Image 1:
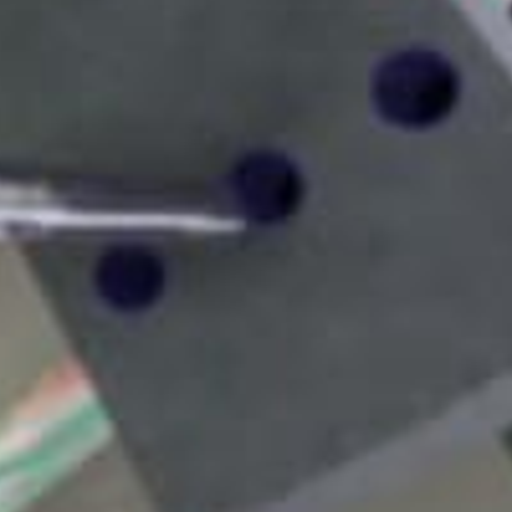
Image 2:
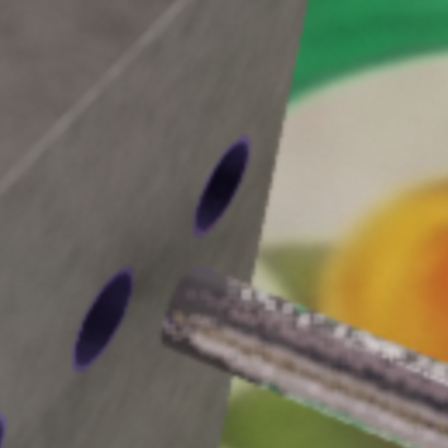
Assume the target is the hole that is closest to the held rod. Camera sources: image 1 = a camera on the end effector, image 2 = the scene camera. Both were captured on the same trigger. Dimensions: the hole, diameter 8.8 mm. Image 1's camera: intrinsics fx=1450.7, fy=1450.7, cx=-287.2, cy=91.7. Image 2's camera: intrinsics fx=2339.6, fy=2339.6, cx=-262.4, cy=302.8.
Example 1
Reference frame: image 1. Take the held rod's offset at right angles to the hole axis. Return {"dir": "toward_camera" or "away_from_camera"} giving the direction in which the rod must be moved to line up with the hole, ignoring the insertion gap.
{"dir": "toward_camera"}
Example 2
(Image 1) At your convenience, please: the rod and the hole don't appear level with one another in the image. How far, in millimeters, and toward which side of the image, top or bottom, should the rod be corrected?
Toward the top, 3.9 mm
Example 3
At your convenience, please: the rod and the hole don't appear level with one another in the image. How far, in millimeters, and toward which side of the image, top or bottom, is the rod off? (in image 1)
Toward the bottom, 3.9 mm
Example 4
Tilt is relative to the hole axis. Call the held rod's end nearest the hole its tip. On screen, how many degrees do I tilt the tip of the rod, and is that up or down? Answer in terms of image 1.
4.6°, down
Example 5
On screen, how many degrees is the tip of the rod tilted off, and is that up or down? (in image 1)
4.6°, up
